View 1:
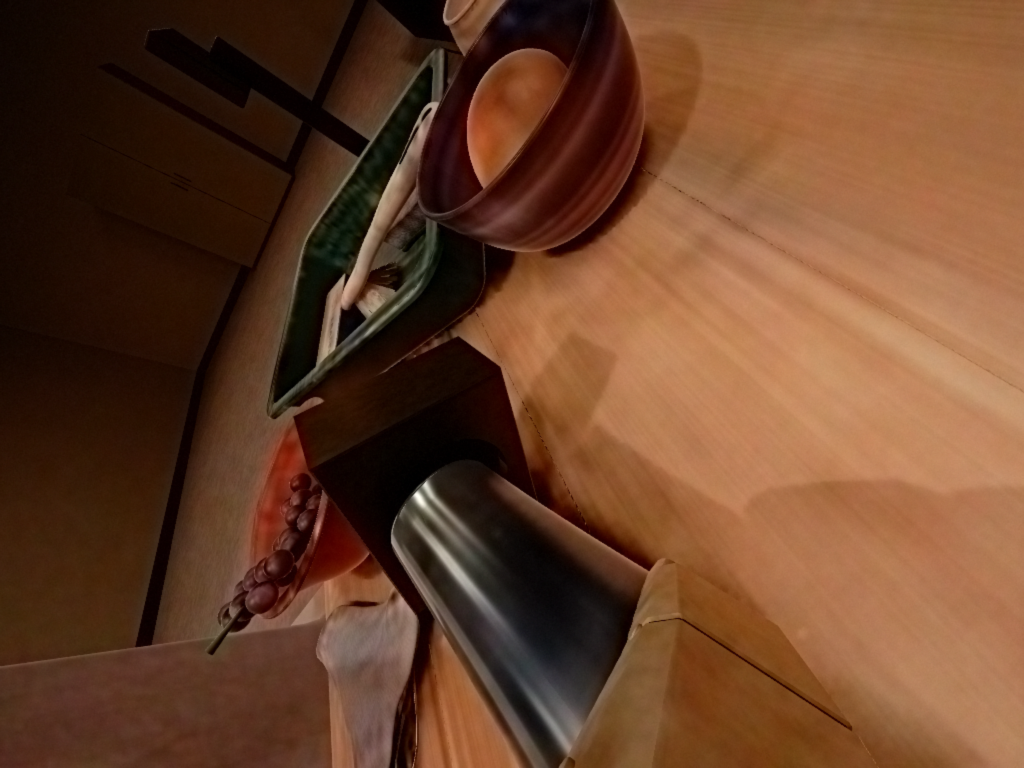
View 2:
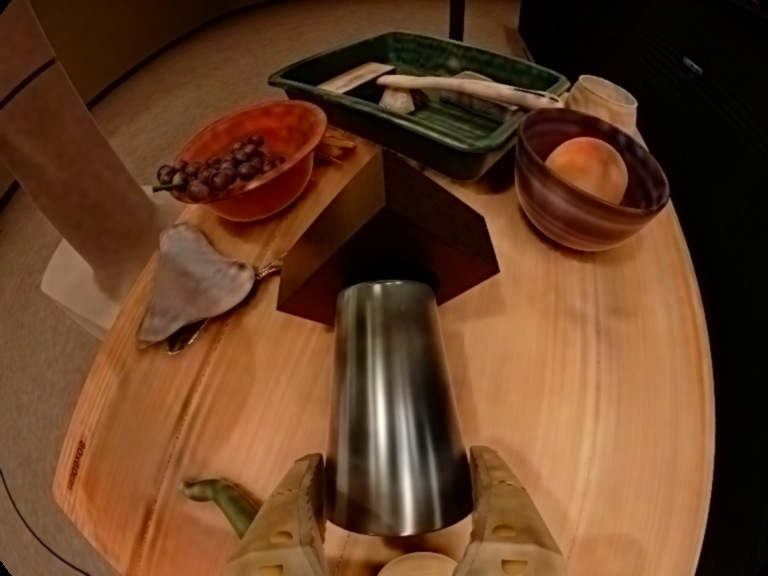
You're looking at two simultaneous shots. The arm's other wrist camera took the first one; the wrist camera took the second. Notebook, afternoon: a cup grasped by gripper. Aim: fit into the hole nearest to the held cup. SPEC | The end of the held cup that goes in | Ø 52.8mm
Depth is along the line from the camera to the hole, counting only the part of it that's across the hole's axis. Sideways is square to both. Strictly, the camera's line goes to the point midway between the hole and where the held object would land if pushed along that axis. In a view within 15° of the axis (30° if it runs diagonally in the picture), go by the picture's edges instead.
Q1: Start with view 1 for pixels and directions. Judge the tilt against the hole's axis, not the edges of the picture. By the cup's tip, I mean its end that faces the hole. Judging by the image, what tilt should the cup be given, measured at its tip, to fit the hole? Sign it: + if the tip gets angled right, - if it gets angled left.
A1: 9°
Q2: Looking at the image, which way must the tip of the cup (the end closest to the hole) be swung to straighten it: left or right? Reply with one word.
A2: right
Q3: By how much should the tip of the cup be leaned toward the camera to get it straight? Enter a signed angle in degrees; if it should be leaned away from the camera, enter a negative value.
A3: -13°
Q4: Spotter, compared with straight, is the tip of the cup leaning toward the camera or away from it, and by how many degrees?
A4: Toward the camera, 13°
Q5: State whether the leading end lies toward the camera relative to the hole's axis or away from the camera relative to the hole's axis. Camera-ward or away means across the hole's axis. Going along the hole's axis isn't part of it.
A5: toward
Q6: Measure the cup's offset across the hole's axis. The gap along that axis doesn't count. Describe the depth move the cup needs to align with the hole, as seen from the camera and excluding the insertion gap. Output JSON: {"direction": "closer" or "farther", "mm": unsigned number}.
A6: {"direction": "farther", "mm": 6}
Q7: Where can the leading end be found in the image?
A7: (440, 505)
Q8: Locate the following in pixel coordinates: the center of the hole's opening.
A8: (455, 492)
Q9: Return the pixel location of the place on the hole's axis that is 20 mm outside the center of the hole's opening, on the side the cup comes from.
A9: (476, 522)
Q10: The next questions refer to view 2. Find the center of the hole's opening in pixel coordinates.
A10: (390, 289)
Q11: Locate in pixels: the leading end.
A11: (385, 292)
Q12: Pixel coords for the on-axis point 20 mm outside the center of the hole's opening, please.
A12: (392, 323)
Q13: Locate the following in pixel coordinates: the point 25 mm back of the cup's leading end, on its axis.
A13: (388, 342)
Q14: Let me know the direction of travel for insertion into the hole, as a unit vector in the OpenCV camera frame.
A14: [-0.04, -0.85, 0.52]
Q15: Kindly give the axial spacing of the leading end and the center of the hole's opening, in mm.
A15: 7 mm
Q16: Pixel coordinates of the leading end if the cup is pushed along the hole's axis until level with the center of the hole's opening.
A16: (384, 280)
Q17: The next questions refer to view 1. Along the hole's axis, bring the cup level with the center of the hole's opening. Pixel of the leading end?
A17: (433, 495)
